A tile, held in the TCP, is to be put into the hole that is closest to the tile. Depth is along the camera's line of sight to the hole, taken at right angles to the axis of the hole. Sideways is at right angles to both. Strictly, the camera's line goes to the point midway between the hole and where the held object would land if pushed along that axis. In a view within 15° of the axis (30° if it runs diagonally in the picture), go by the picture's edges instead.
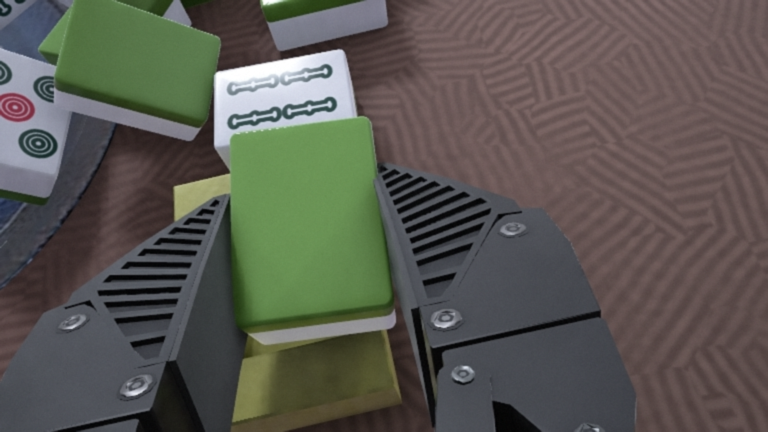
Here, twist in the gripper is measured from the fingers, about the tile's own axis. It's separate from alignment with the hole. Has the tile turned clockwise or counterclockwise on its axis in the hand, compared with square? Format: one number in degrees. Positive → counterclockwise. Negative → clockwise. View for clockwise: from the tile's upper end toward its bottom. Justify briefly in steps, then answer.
Across its bottom, its midline runs from (256, 256) to (385, 239)
Square in the fingers, that would run from (257, 261) to (384, 234)
So it's rolled about 5° clockwise
=> -5

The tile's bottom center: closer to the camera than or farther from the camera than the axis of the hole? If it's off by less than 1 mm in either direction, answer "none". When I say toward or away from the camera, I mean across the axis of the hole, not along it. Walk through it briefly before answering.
Bottom at (321, 248), hole at (277, 266)
Gap along the axis ≈ 12.9 mm
Pushed straight in, it lands at (330, 265)
Its miss has a component of 26.8 px closer to the camera
Scale that way ≈ 3.03 px/mm
Offset = 26.8 / 3.03 = 8.8 mm
=> closer

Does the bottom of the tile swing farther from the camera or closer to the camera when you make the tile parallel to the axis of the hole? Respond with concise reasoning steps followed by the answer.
If it were straight, the tile would be seen about 27° from end-on
It's seen about 21° from end-on
Its upper end leans 27 - 21 = 6° closer to the camera, so its bottom points farther from the camera
=> closer

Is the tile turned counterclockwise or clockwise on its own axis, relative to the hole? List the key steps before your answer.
Across its bottom, its midline runs from (256, 256) to (385, 239)
Matched to the hole, that would run from (257, 261) to (384, 234)
So it's rolled about 5° clockwise
=> clockwise

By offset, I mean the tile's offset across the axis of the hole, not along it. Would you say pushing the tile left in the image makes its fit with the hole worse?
No
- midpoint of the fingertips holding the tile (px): (311, 225)
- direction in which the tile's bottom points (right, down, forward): [0.04, 0.39, 0.92]
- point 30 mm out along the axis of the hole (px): (245, 221)
